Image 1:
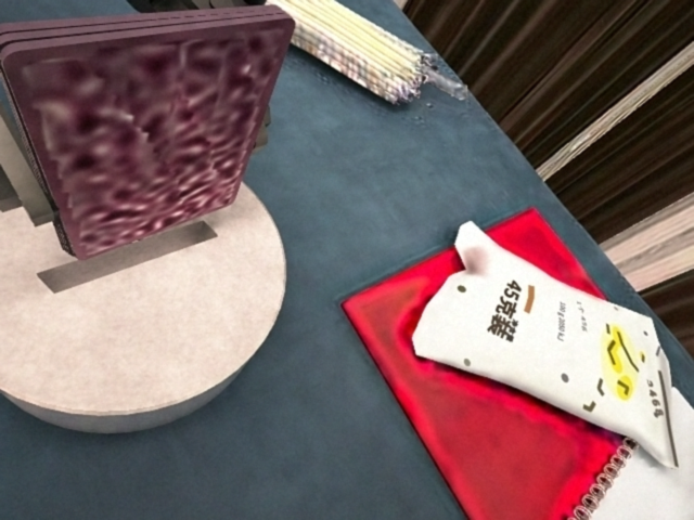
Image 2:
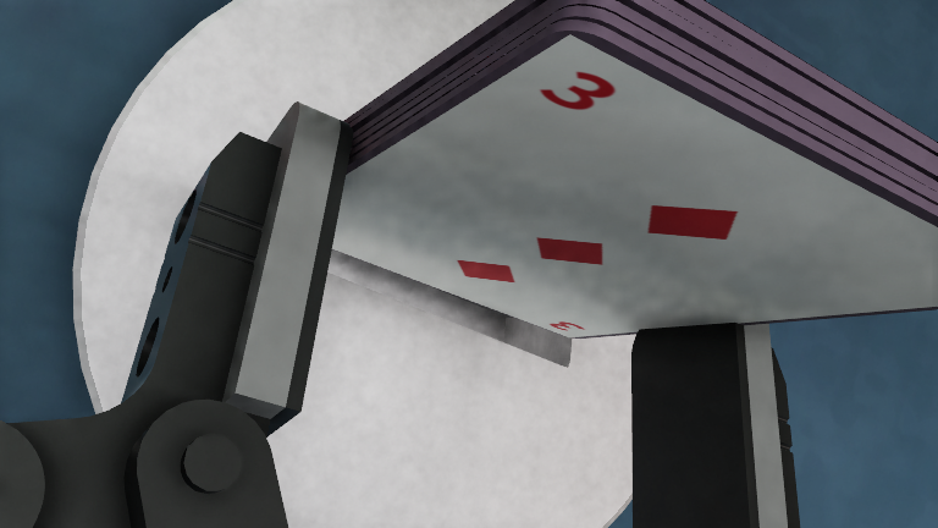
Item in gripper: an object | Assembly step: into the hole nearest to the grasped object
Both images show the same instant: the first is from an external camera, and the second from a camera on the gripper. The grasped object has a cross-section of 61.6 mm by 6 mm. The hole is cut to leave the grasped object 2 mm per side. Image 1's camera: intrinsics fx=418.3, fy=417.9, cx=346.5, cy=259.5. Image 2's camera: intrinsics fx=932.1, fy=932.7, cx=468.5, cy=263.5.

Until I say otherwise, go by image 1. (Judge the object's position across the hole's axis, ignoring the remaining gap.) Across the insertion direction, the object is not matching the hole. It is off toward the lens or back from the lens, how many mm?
Back from the lens, 3 mm.
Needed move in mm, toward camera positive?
3 mm
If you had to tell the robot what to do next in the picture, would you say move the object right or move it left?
I'd say move it left.
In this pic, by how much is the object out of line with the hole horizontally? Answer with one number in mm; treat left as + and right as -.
-6 mm
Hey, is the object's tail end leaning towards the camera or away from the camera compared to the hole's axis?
Towards
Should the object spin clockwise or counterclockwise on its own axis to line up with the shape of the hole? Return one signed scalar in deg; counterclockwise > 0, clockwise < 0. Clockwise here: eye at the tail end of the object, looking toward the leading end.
-2.1
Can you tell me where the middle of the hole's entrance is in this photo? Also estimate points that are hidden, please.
(137,252)
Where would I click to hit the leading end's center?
(155,226)
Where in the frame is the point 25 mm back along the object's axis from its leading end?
(157,192)
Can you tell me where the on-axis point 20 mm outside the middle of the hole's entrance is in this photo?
(136,226)
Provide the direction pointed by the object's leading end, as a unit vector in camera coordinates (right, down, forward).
[-0.41, 0.38, 0.83]
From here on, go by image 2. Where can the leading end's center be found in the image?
(427,267)
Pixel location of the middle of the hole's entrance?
(430,284)
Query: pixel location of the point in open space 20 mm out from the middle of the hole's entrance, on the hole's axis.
(472,281)
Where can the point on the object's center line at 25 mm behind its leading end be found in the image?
(498,248)
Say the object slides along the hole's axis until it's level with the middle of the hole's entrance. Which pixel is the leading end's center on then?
(397,271)
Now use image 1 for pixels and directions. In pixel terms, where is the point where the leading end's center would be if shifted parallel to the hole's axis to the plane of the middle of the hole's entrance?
(154,247)
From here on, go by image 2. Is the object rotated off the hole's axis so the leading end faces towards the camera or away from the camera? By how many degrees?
4.5° towards
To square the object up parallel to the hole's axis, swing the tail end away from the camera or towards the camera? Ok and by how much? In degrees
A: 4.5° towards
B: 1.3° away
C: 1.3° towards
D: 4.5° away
A
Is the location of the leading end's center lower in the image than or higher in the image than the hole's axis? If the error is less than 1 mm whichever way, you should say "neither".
Higher
